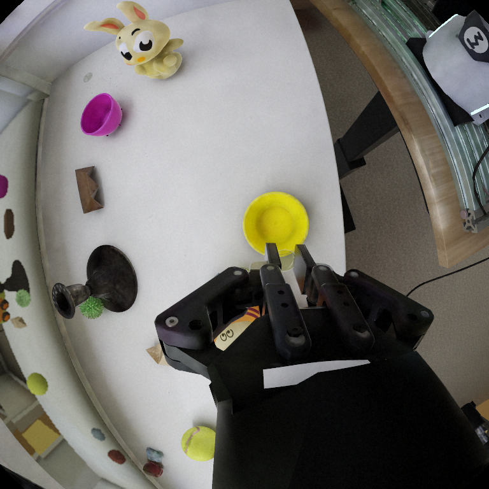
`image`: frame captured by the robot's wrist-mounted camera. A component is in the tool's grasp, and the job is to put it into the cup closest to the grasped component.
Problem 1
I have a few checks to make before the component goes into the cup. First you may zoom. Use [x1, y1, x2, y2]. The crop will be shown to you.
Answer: [170, 170, 340, 340]
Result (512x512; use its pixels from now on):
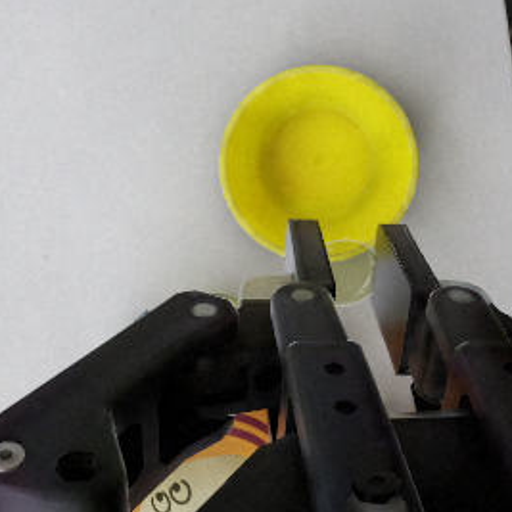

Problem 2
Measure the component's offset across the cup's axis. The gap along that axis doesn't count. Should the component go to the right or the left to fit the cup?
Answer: It should go to the left.

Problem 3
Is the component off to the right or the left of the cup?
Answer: It's off to the right.

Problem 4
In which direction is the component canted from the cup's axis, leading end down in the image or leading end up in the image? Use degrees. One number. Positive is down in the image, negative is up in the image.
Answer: -24

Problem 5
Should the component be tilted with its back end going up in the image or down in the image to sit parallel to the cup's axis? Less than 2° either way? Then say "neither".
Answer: up

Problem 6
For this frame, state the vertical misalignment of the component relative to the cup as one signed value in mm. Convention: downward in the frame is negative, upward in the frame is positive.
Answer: -25 mm

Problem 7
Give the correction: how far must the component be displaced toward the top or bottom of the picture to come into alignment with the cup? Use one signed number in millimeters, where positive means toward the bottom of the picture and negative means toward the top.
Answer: -25 mm

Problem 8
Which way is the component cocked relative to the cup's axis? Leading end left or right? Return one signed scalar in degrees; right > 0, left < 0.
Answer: -6

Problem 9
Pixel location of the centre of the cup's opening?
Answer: (318, 164)

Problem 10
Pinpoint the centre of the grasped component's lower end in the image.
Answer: (341, 268)

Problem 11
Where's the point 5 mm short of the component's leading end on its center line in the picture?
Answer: (343, 279)

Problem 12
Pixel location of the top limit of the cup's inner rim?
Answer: (318, 70)

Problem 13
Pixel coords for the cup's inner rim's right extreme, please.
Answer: (411, 166)

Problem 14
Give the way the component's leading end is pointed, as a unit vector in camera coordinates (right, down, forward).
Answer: [0.01, -0.53, 0.85]

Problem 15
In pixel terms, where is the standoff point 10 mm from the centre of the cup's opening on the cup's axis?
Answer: (318, 165)

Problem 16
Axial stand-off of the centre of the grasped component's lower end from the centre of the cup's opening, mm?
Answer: Can't tell exactly when looking along the axis: about 11 to 32 mm. A look from the side would help.

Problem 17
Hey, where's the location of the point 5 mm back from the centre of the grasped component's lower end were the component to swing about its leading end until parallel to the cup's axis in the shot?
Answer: (341, 271)

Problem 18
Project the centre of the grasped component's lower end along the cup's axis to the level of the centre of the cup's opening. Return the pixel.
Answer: (337, 250)
